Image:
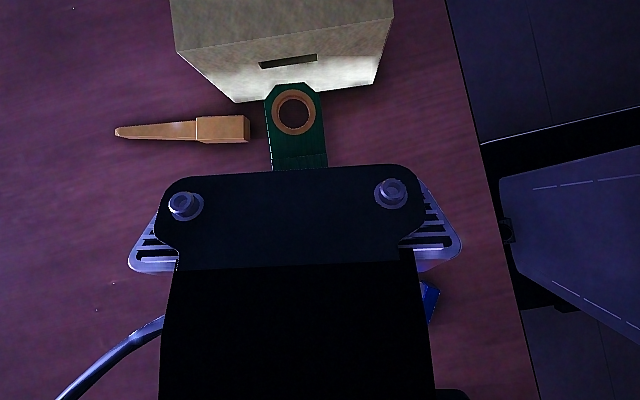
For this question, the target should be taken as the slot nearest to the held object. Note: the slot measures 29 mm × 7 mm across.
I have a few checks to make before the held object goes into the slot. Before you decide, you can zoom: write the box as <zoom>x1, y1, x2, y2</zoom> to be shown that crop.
<zoom>220, 30, 370, 180</zoom>
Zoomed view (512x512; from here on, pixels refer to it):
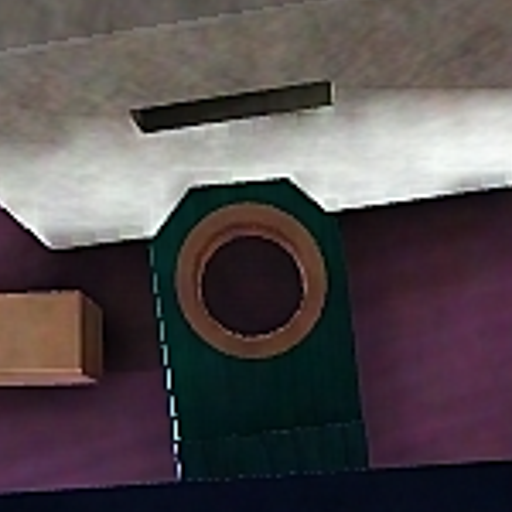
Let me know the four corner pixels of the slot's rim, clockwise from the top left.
[128, 110], [331, 79], [335, 105], [142, 134]
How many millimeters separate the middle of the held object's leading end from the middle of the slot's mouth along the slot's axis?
10.2 mm
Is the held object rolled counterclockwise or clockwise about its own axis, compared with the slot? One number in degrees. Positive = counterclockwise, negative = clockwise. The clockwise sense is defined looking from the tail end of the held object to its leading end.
-8
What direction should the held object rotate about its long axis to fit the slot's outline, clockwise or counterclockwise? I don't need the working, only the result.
Counterclockwise
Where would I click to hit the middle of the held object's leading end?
[239, 187]
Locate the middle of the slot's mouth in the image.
[233, 107]
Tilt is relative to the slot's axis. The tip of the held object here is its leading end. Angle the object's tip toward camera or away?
away
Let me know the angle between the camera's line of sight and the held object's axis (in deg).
73
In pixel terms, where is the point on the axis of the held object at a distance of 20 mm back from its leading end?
[257, 326]
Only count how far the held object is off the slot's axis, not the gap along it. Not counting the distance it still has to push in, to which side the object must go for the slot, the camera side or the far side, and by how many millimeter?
To the camera side, 2.9 mm.
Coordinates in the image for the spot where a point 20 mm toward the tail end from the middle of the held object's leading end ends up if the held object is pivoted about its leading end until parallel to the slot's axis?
[255, 323]
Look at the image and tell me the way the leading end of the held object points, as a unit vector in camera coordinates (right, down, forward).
[-0.11, -0.98, -0.13]
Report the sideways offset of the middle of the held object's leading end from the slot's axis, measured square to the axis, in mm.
2.9
